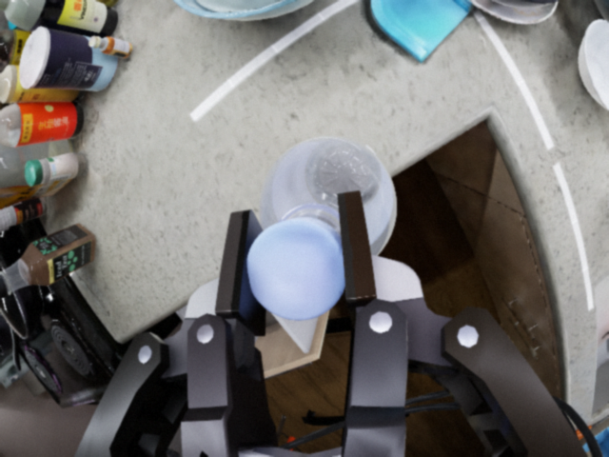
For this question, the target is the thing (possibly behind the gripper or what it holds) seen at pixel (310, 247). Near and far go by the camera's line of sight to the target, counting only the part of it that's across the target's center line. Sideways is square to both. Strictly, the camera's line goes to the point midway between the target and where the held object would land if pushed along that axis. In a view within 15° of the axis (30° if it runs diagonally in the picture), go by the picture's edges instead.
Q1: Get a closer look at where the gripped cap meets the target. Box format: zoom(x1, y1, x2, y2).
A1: zoom(230, 190, 370, 330)
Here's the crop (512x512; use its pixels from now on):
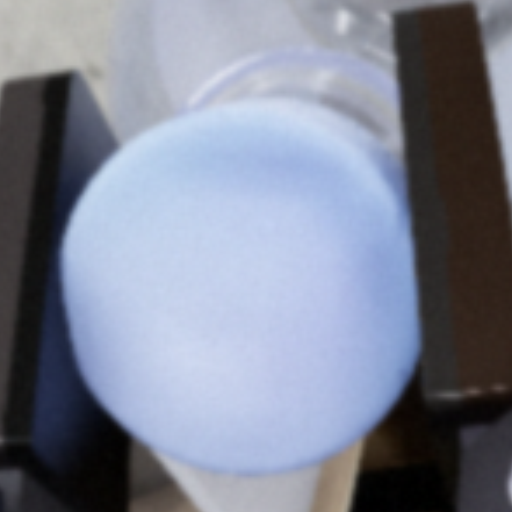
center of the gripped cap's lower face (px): [270, 258]
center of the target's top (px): [294, 210]
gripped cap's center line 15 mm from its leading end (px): [241, 290]
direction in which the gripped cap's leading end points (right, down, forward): [0.15, -0.06, 0.99]
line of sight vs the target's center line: 23°
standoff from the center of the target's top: 6 mm
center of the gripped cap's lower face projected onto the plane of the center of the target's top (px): [281, 234]
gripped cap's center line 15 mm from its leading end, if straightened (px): [236, 332]

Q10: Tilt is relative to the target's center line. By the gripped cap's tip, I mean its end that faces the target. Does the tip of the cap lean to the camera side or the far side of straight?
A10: It leans to the far side, by 13°.

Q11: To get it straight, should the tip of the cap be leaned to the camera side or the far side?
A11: Lean it 13° to the camera side.

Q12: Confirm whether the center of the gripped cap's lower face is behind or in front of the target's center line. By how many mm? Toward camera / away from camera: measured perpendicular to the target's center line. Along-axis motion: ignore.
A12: behind, 3 mm

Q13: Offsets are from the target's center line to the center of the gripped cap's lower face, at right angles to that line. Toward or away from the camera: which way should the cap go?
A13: Toward the camera
